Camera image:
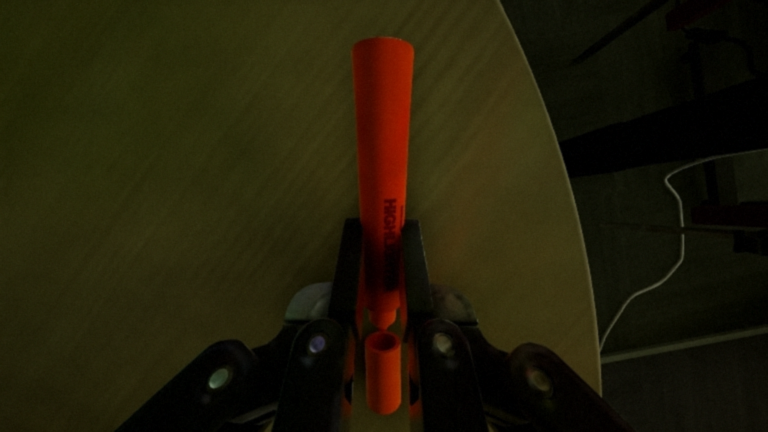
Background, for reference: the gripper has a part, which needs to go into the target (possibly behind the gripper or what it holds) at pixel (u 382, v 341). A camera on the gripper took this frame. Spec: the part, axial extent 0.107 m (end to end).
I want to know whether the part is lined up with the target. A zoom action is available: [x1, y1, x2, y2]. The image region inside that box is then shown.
[320, 250, 450, 380]
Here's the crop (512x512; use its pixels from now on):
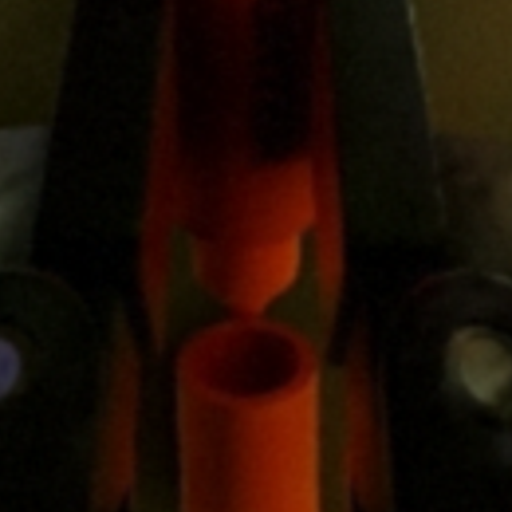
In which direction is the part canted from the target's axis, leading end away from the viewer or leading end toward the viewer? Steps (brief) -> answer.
If it were straight, the part would be seen about 59° from end-on
It's seen about 43° from end-on
Its back end leans 59 - 43 = 16° toward the viewer, so its leading end points away from the viewer
Answer: away
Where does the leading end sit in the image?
[245, 324]
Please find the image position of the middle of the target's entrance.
[246, 359]
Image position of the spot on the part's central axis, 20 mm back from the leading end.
[245, 178]
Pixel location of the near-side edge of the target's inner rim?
[247, 396]
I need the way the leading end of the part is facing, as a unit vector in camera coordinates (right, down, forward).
[0.00, 0.95, 0.32]
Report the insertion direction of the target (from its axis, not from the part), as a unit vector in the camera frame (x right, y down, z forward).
[0.02, 1.00, 0.07]
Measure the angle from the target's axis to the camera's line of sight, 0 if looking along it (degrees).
57
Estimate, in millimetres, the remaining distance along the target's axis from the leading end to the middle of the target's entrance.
4.0 mm
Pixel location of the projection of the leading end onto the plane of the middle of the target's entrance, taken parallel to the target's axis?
[245, 358]
